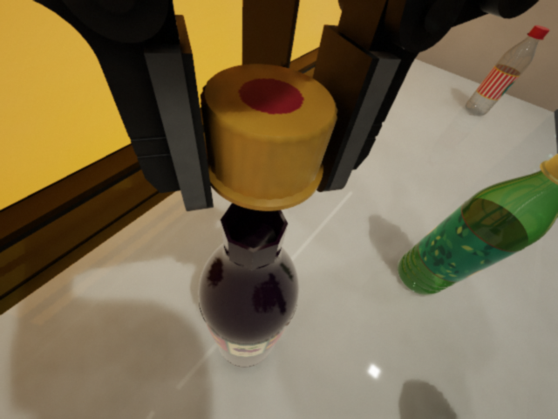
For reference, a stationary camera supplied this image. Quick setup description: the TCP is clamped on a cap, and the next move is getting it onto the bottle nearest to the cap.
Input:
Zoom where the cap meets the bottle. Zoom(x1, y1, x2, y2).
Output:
zoom(120, 0, 400, 280)
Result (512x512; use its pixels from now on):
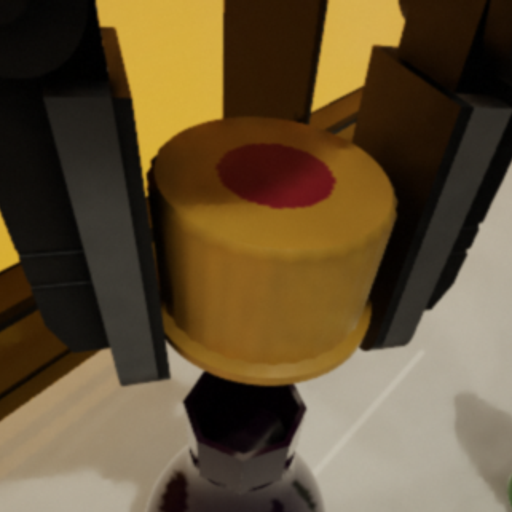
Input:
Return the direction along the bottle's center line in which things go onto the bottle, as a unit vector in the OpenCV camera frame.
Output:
[-0.13, 0.59, 0.79]
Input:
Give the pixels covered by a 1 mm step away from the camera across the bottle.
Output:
3.9
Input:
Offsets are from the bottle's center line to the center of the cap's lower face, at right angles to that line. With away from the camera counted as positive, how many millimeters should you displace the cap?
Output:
2.2 mm
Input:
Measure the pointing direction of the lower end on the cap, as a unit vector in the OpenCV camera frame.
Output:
[-0.13, 0.59, 0.80]
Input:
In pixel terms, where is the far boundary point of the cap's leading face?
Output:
(269, 232)
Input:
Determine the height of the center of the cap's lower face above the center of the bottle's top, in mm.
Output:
32.9 mm
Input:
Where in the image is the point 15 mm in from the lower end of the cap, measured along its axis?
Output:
(272, 211)
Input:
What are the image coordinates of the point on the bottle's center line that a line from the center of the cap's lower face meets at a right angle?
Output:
(256, 287)
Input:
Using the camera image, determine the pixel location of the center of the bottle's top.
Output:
(245, 404)
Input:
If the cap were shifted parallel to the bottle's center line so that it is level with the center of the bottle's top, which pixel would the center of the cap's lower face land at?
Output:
(250, 413)
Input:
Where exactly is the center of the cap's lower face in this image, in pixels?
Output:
(263, 298)
